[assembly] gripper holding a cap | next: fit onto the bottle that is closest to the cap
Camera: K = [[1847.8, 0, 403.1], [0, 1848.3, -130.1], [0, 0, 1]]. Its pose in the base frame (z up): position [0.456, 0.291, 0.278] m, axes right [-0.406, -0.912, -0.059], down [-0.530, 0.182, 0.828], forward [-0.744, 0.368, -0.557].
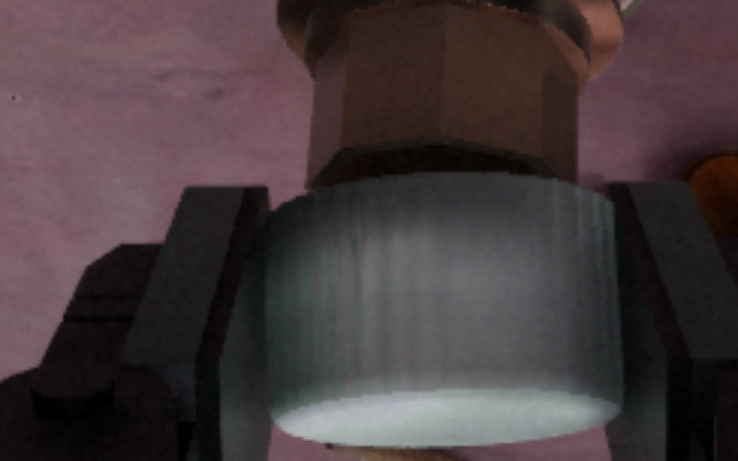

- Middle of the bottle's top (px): (441, 195)
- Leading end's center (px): (440, 218)
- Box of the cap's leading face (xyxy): [265, 170, 615, 259]
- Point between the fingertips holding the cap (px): (437, 324)
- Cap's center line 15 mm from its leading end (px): (447, 406)
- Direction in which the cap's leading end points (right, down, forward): [-0.03, -0.91, 0.42]
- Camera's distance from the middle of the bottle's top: 16.3 cm
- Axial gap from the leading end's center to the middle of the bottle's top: 5.1 mm
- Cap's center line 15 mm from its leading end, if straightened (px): (430, 399)
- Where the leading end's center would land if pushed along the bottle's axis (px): (443, 161)
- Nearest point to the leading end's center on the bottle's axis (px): (438, 251)
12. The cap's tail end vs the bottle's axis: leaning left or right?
Right
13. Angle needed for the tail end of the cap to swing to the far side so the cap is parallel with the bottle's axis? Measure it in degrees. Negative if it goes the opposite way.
-9
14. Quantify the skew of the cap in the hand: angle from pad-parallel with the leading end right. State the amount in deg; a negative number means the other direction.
-1
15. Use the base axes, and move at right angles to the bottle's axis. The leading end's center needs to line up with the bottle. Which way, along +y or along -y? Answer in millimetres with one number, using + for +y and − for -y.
2.9
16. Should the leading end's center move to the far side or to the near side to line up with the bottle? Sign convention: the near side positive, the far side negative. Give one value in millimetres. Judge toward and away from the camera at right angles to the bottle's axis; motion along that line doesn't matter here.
-7.0
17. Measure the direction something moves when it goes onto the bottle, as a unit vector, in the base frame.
[0.00, 0.00, -1.00]
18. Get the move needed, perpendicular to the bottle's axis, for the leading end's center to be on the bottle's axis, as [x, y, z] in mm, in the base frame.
[-6.4, 2.9, 0.0]
